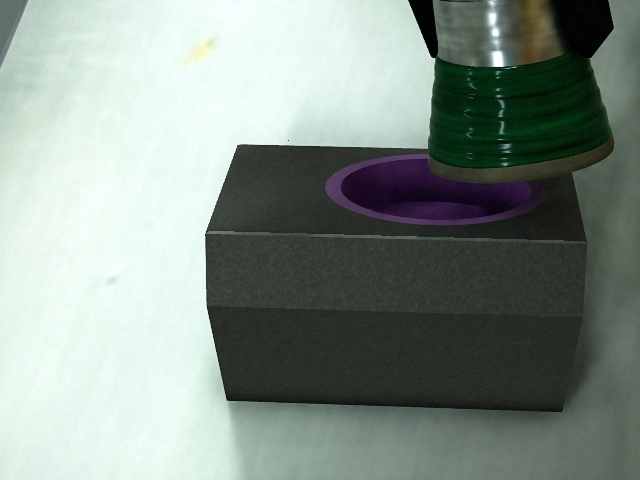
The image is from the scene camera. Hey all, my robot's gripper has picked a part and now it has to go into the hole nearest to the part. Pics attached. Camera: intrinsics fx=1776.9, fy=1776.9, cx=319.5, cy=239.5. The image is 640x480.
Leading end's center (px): x=521, y=156
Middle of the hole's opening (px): x=435, y=187
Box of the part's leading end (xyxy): [429, 130, 614, 184]
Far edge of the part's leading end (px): x=520, y=132
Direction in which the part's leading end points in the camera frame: [0.14, 0.94, 0.30]
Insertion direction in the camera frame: [0.00, 0.94, 0.35]

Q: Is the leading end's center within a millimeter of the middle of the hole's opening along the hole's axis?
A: No
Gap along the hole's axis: 12.5 mm
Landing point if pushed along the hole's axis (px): x=519, y=194

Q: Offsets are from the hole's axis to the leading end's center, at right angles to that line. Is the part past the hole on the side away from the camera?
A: No

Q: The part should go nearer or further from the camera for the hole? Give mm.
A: Further, 3.7 mm.

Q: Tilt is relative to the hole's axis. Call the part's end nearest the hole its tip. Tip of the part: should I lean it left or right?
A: Left.

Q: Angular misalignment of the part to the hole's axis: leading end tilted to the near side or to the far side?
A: Near side

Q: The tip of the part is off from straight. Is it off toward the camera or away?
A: toward
